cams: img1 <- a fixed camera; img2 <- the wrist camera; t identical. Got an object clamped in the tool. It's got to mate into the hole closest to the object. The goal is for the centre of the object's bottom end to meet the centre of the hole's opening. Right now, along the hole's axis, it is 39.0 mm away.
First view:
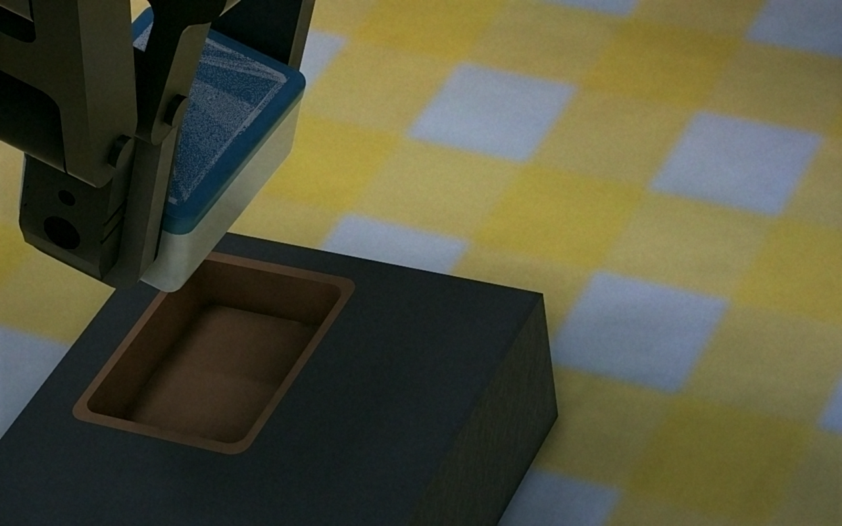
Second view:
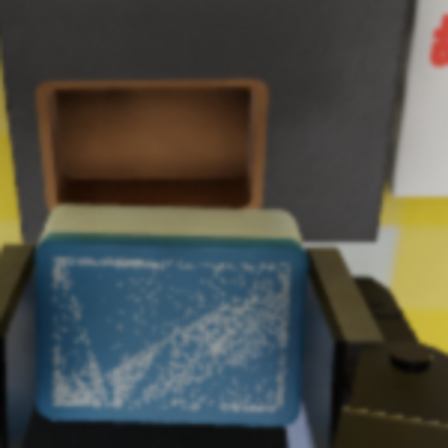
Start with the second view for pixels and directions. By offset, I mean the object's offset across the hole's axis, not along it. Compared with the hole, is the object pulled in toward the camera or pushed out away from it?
Pushed out
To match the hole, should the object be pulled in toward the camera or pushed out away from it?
Pulled in
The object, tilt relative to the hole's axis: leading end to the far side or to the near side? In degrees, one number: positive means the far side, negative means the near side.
19
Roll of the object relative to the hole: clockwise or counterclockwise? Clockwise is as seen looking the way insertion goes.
Clockwise
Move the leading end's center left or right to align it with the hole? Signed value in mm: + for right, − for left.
-3.6
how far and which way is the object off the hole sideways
3.6 mm right
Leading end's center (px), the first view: (157, 187)
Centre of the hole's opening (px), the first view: (216, 347)
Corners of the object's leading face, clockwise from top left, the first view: (142, 80), (293, 154), (172, 302), (13, 222)
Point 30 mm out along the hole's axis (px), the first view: (186, 217)
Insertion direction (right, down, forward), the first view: [0.12, 0.76, 0.63]
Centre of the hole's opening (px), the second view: (153, 150)
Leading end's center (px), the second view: (170, 285)
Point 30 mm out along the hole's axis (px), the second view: (151, 243)
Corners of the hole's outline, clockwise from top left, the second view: (46, 88), (256, 86), (251, 208), (57, 209)
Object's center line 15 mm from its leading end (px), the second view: (169, 324)
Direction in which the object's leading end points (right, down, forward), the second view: [0.02, -0.20, 0.98]
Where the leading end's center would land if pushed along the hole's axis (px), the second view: (169, 157)
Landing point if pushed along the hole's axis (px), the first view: (197, 358)
